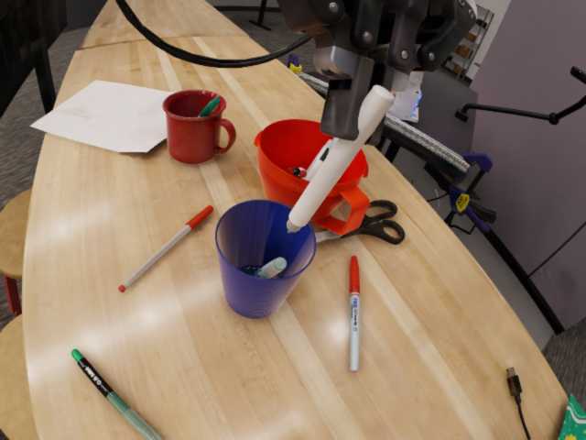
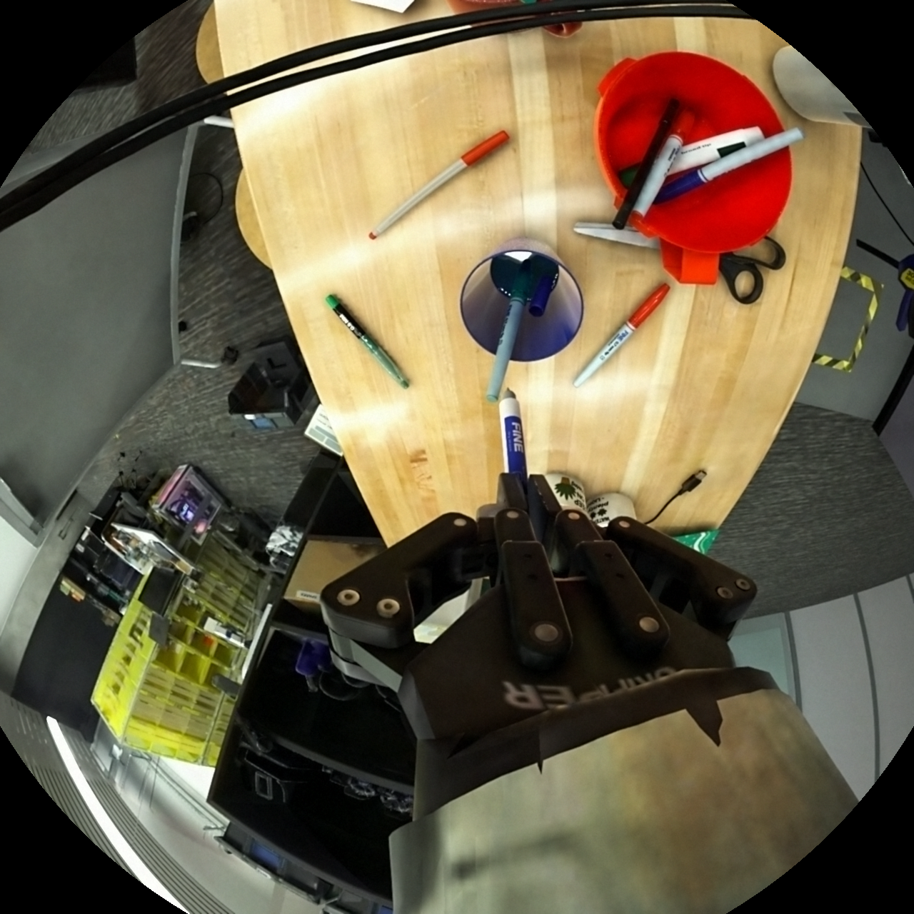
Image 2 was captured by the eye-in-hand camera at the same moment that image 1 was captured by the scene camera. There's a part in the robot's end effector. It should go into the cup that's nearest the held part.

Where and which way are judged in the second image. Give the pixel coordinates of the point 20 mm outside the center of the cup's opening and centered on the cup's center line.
(520, 321)
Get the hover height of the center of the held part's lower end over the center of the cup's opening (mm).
44.7
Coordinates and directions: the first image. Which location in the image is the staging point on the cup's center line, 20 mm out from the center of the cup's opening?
(270, 219)
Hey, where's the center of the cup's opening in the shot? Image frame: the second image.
(521, 309)
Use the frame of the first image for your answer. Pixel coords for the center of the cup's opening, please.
(266, 235)
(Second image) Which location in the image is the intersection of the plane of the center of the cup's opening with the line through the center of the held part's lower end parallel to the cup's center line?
(512, 351)
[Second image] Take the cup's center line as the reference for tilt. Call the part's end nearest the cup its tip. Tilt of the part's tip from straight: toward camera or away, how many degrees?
Toward, 7°
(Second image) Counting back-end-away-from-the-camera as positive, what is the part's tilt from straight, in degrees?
7 degrees
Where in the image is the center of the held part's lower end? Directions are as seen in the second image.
(507, 387)
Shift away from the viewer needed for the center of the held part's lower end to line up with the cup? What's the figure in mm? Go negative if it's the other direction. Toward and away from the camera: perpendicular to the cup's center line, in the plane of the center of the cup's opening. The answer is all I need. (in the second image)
-32.8
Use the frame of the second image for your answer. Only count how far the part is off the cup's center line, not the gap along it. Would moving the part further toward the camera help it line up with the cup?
Yes
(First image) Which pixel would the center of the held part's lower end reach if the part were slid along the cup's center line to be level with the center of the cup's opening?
(276, 271)
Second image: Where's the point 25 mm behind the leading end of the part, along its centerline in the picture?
(510, 417)
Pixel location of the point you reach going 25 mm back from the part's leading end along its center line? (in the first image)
(305, 208)
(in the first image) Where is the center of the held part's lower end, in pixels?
(288, 232)
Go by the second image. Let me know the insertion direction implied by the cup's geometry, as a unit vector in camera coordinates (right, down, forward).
[0.18, -0.71, 0.68]
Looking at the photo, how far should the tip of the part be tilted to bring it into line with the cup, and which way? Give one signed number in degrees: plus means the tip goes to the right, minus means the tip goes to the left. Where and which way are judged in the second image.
9°
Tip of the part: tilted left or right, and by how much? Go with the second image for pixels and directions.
Left by 9°
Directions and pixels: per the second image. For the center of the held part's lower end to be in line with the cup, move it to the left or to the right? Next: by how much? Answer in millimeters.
3.4 mm right
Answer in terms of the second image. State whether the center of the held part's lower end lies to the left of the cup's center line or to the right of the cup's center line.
Left
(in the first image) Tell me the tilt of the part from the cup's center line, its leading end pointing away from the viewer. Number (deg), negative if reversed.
1
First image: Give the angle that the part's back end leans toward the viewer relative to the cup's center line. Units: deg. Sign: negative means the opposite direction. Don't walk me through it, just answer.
1
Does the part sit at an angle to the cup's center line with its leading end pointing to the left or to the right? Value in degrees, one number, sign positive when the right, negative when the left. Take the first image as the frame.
-11
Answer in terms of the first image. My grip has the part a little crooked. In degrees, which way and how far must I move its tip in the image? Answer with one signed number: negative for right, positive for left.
-11°
